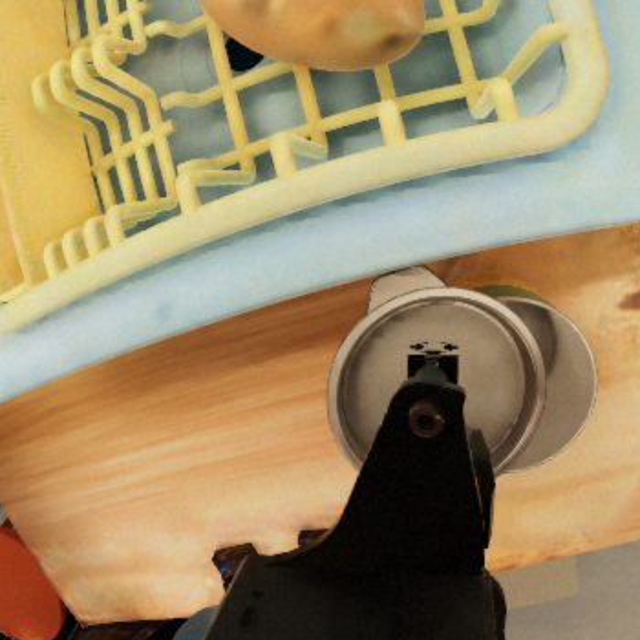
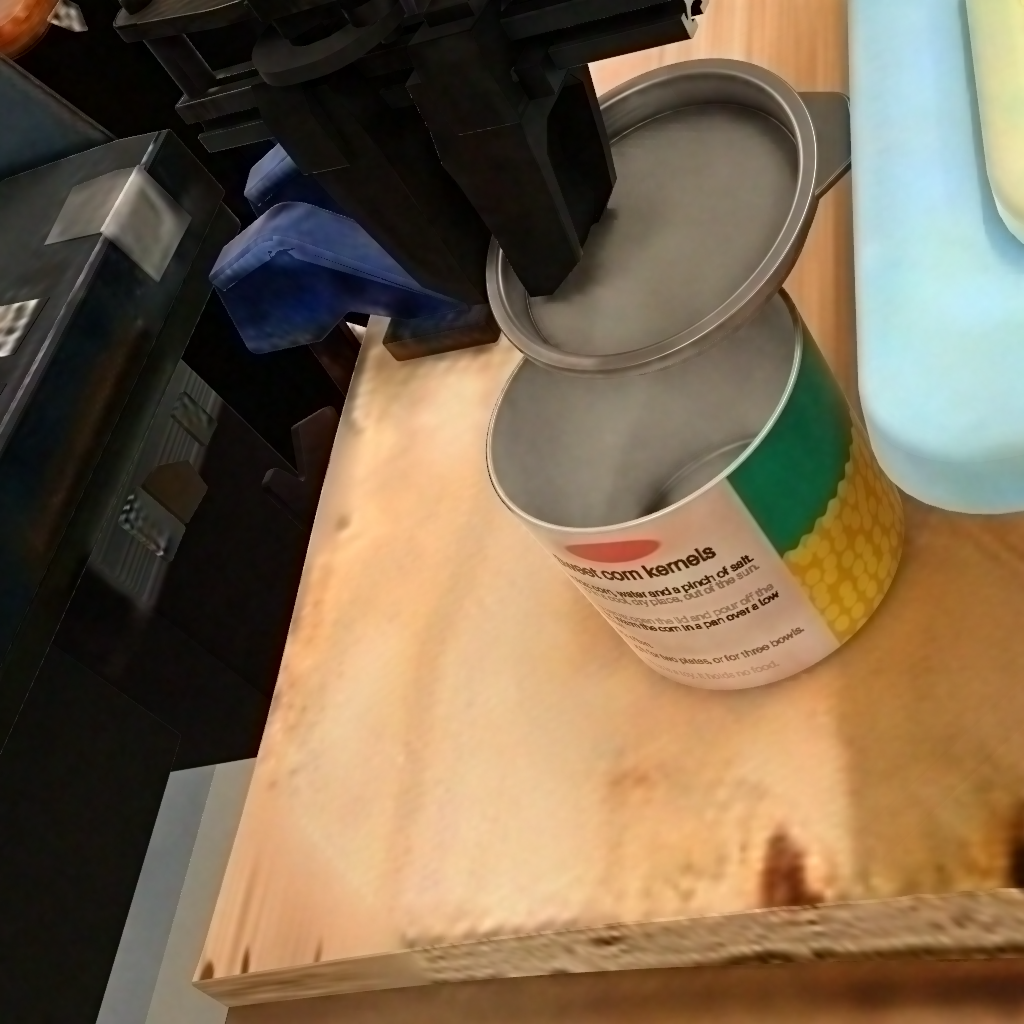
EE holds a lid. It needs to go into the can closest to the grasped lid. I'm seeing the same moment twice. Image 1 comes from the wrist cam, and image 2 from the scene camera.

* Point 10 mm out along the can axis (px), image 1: (511, 402)
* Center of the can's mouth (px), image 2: (634, 388)
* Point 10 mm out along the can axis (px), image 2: (608, 350)
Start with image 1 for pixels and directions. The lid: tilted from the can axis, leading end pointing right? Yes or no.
No
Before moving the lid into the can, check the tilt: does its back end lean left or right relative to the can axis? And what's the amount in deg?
Right, 10 degrees
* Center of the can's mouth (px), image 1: (507, 391)
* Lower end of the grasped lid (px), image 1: (435, 390)
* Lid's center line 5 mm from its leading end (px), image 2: (650, 222)
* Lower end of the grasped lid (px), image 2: (664, 239)
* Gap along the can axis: 12 mm
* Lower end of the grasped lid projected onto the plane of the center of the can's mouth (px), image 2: (693, 285)
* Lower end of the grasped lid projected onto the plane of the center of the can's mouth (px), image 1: (434, 377)
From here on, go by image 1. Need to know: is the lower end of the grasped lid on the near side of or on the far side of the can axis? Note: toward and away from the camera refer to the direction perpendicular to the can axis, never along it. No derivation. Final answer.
Near side
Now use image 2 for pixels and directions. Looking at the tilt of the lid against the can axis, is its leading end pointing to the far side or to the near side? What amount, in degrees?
Far side, 8 degrees
